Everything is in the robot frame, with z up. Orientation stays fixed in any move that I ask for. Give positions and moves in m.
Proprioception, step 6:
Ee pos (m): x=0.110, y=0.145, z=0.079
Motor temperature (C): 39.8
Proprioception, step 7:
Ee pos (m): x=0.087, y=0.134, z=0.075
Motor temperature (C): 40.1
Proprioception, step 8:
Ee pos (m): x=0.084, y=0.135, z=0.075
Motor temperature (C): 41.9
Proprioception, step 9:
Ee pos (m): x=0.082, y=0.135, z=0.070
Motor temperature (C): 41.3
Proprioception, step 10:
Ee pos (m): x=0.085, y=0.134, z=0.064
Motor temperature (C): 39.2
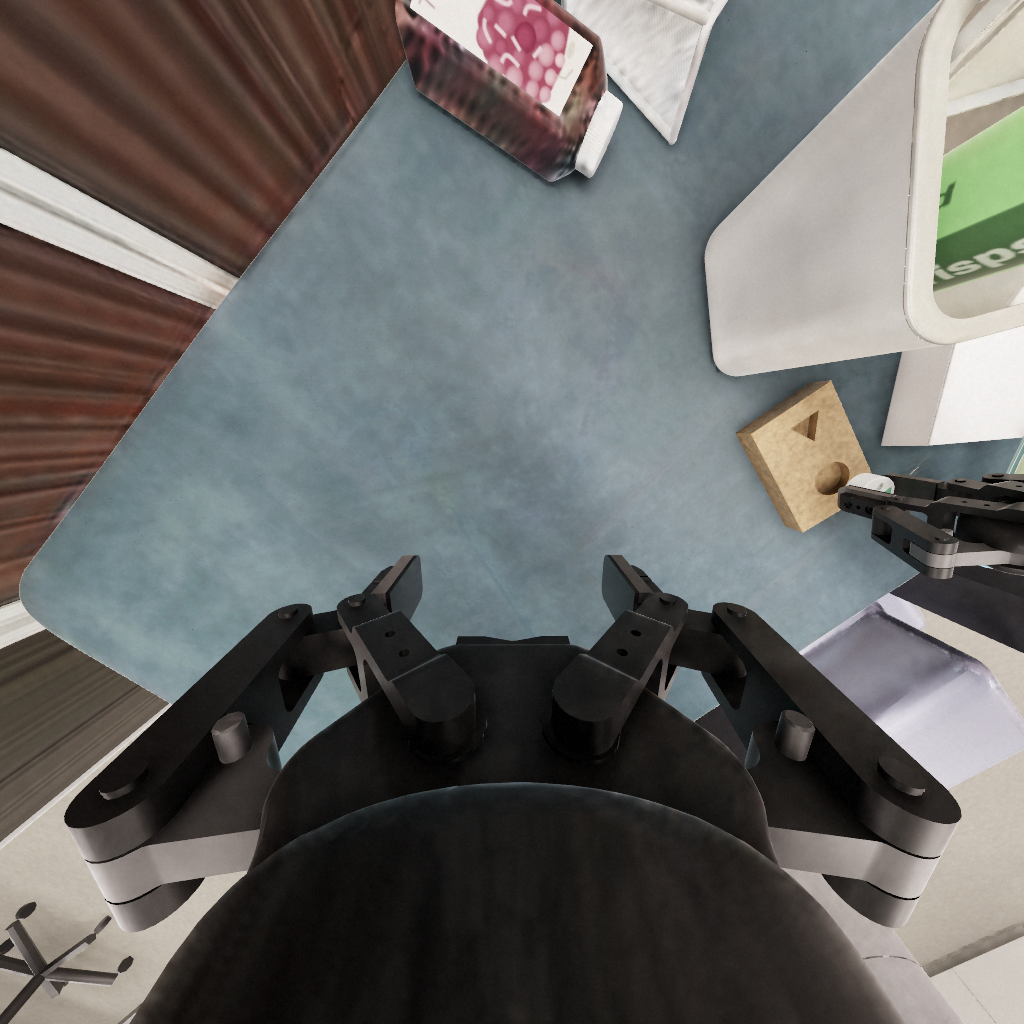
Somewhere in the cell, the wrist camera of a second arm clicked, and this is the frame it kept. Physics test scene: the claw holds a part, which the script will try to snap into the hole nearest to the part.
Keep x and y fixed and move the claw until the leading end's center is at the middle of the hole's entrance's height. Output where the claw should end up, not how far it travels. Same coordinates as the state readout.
x=0.085, y=0.134, z=0.032
